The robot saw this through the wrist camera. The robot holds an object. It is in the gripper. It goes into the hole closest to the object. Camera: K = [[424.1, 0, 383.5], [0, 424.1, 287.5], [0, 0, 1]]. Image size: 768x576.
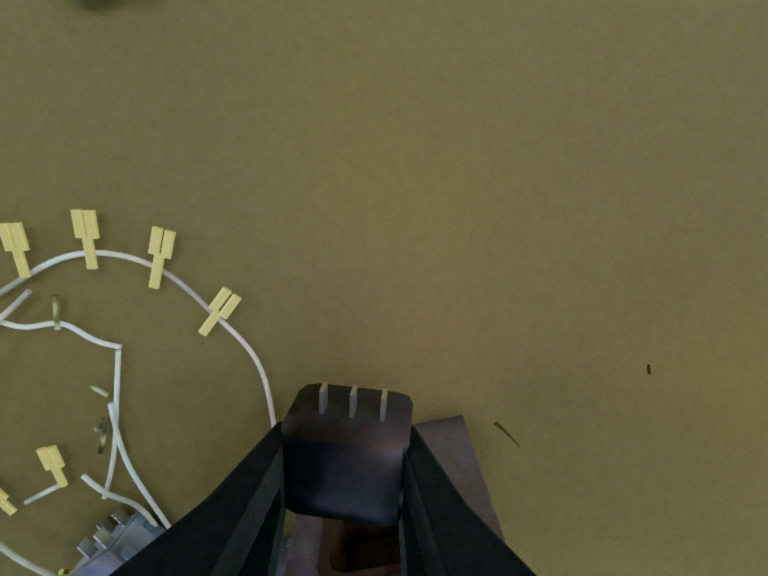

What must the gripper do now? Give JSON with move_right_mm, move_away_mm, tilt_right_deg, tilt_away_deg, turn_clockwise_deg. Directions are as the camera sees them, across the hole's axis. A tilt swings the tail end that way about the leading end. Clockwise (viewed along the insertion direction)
{"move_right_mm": 5.7, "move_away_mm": 10.0, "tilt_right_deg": -13, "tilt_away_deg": 7, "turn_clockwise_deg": -8}
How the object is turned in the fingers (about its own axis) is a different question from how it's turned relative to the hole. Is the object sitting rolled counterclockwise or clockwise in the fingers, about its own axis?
Clockwise
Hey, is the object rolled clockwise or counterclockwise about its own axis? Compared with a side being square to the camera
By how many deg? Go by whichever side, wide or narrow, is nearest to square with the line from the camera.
Clockwise, 10°
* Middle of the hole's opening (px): [383, 528]
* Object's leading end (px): [348, 483]
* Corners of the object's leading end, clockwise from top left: [305, 447], [408, 460], [401, 529], [278, 511]
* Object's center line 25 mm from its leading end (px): [350, 399]
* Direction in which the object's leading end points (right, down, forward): [-0.05, 0.93, 0.35]
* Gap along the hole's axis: 27.3 mm
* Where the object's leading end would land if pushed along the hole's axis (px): [371, 565]
